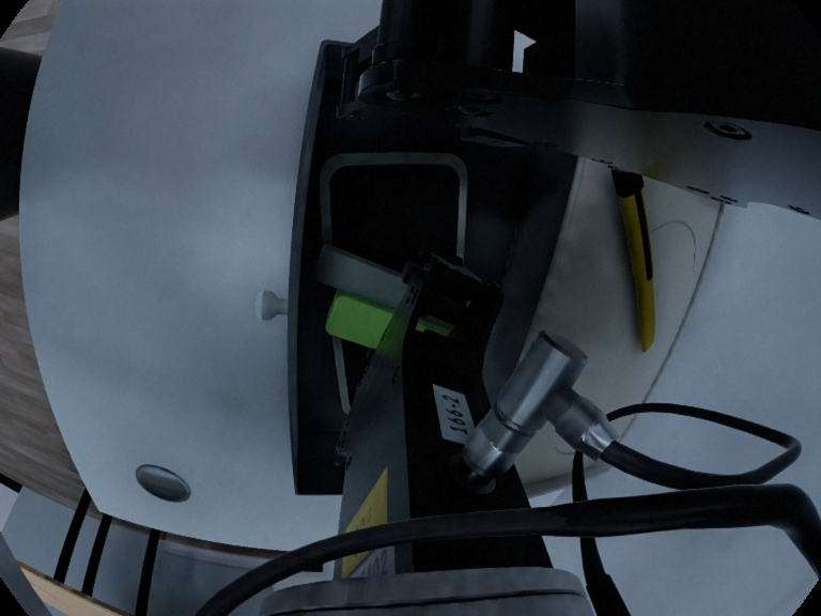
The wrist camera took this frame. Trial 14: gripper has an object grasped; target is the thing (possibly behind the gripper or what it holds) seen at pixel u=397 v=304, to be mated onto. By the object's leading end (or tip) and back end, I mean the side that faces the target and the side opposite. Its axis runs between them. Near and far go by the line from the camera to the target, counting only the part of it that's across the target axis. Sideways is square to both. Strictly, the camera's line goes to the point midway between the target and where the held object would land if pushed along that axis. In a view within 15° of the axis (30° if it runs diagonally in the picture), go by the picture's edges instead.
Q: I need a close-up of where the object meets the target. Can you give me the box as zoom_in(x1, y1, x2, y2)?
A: zoom_in(150, 0, 650, 500)
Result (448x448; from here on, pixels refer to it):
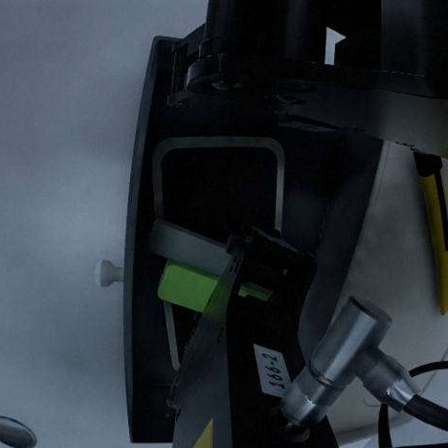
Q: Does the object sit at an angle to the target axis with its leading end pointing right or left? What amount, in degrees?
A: 4° right
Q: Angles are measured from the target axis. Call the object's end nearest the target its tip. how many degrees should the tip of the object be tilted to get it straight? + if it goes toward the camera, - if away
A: +4°
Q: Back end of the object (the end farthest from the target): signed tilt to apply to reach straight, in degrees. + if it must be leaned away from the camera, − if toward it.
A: 4°
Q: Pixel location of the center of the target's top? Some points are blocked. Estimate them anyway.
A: (222,272)
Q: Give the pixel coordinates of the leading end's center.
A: (226,278)
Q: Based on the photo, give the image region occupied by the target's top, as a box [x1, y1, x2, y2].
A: [150, 137, 286, 376]
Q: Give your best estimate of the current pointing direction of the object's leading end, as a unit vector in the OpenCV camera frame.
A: [-0.15, -0.40, 0.90]
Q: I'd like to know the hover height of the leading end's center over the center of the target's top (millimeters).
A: 7
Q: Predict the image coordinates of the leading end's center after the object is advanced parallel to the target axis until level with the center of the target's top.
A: (223,273)
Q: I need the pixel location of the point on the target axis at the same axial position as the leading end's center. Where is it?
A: (224,277)
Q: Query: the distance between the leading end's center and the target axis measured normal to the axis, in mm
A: 1
